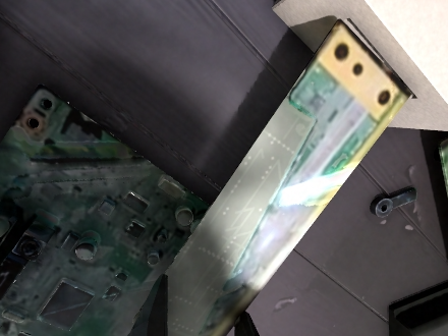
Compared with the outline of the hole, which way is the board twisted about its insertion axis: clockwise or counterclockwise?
It's twisted counterclockwise.
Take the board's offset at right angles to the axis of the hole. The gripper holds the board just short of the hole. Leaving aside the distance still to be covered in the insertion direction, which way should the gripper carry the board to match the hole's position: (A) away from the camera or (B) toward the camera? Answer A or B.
A
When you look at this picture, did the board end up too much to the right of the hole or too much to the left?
left
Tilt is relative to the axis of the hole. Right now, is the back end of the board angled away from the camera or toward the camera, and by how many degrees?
Away from the camera, 4 degrees
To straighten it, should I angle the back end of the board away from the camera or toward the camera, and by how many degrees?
Toward the camera, 4 degrees
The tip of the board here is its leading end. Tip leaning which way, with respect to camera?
Toward the camera.
